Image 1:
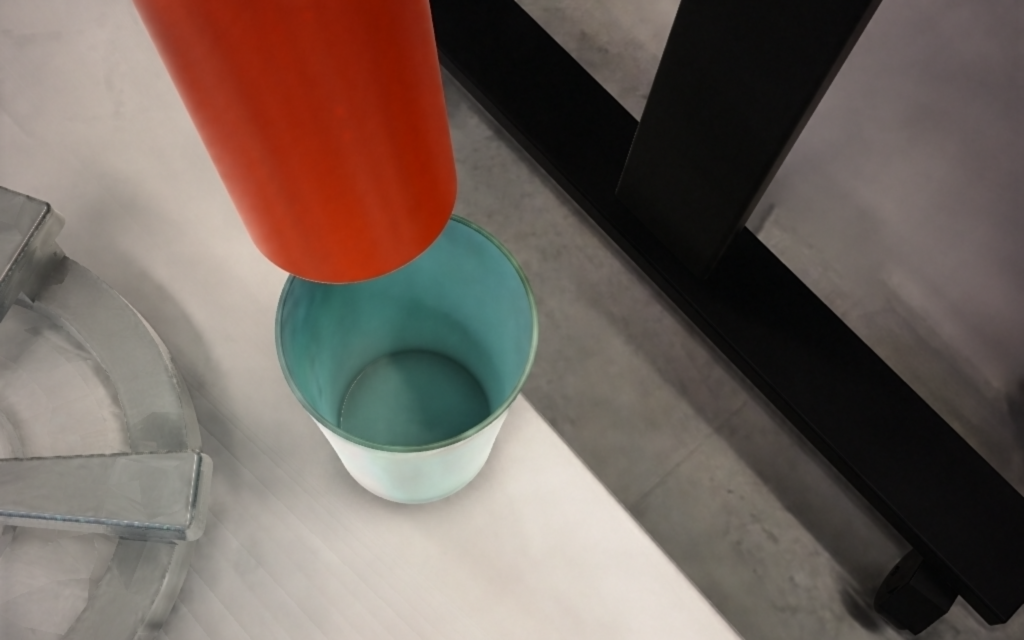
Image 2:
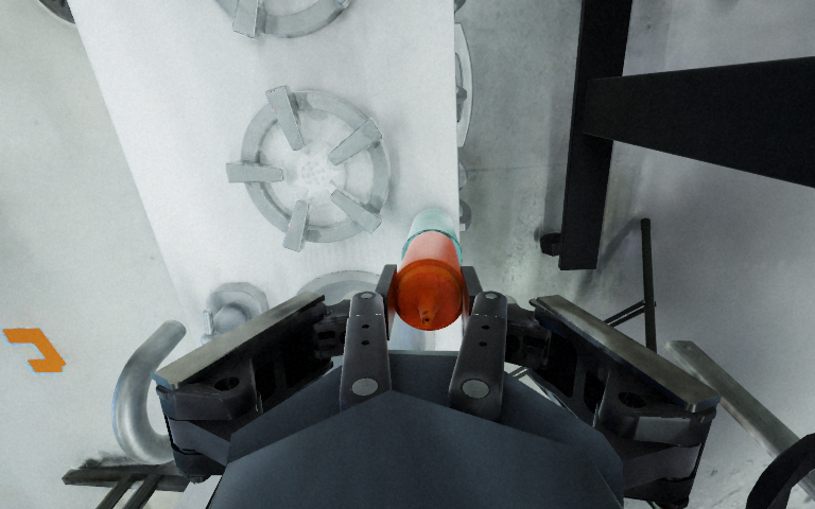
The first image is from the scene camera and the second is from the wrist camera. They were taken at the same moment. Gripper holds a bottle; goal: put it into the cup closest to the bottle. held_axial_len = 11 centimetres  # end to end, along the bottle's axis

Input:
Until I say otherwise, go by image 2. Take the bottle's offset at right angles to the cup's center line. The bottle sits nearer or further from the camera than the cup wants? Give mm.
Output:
Nearer, 14.1 mm.
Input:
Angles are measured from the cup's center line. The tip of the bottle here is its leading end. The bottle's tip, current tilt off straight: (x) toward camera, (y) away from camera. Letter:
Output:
y
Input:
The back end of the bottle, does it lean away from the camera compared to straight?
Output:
No
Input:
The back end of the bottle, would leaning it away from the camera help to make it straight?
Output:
Yes
